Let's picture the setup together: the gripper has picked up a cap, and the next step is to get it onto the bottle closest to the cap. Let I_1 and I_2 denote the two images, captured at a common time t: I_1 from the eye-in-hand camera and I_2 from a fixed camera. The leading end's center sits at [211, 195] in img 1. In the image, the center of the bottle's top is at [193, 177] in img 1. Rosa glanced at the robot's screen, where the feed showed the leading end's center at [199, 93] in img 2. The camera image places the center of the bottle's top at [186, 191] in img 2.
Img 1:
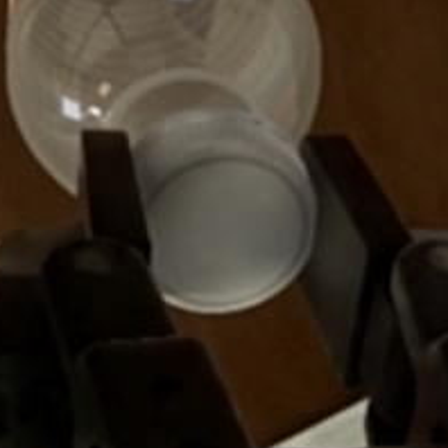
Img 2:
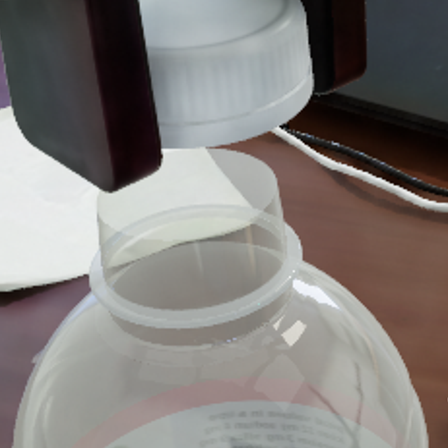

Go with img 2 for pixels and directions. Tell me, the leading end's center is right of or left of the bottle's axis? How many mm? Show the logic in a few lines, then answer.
Leading end at [199, 93], bottle at [186, 191]
Gap along the axis ≈ 16.6 mm
Pushed straight on, it lands at [212, 206]
Its miss has a component of 24.0 px right
Scale that way ≈ 7.53 px/mm
Offset = 24.0 / 7.53 = 3.2 mm
So: right, 3.2 mm
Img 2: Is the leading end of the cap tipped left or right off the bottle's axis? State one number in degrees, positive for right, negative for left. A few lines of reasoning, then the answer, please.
Leading end at [199, 93]
10 mm back along its center line: [191, 21]
If it were straight, that would be at [190, 20]
The difference has a component of 0.7 px right
At about 8.2 px/mm, that's 0.7 / 8.2 = 0.1 mm
Its back end leans asin(0.1 / 10) = 1° that way, so its leading end points left
So: -1
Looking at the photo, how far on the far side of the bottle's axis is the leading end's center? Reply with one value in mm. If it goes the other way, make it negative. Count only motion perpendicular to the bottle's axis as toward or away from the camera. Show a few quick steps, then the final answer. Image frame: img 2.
Img 2: leading end at [199, 93], bottle at [186, 191]
Img 1: leading end at [211, 195], bottle at [193, 177]
Let g be the gap along the axis, d the offset away from img 2's camera, and s the offset to the right in img 2
s ≈ 3.2 mm
In img 2 it looks 12.0 mm out along the axis: 0.87 g + 0.49 d - 0.01 s = 12.0
In img 1 it looks 1.9 mm across the axis (right is positive): -0.79 d - 0.62 s = 1.9
Solving: g = 16.6 mm, d = -4.9 mm
So: -4.9
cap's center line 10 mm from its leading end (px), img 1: [221, 227]
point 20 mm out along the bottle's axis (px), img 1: [209, 240]
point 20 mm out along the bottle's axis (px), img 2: [169, 57]
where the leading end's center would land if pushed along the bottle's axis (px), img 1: [197, 145]
